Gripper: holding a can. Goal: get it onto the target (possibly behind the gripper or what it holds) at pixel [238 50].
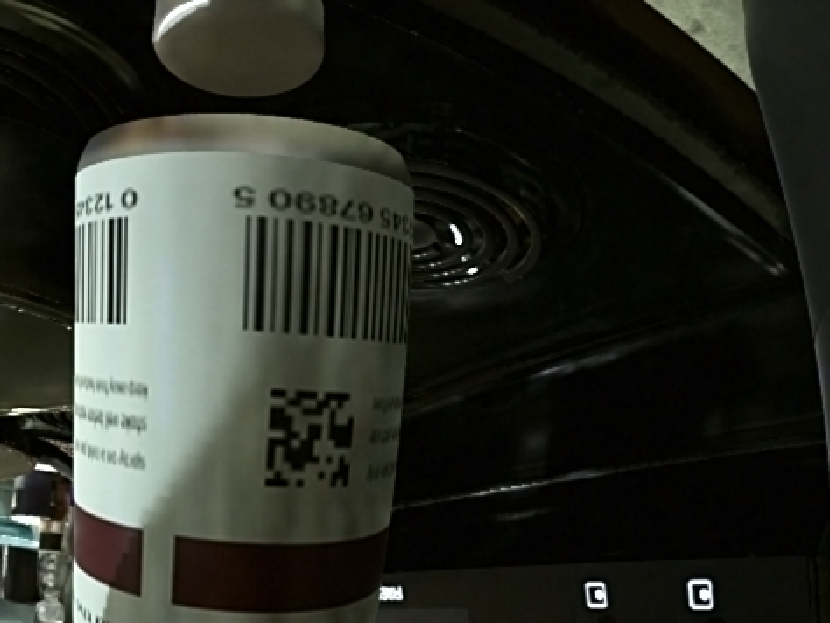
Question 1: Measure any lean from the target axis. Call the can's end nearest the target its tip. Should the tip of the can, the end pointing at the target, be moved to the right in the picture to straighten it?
Yes
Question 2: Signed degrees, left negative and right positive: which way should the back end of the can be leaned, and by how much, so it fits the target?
-2°
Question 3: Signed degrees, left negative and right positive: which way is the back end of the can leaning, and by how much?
+2°
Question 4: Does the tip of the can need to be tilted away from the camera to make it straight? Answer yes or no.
yes
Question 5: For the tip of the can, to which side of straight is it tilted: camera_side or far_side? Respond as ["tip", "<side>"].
["tip", "camera_side"]
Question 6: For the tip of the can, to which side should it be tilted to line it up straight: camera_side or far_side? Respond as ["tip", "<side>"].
["tip", "far_side"]
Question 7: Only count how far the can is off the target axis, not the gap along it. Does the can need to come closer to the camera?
Yes.
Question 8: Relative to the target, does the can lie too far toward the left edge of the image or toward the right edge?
It lies too far toward the right edge.
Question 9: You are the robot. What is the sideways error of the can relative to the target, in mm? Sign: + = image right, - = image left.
+1.7 mm
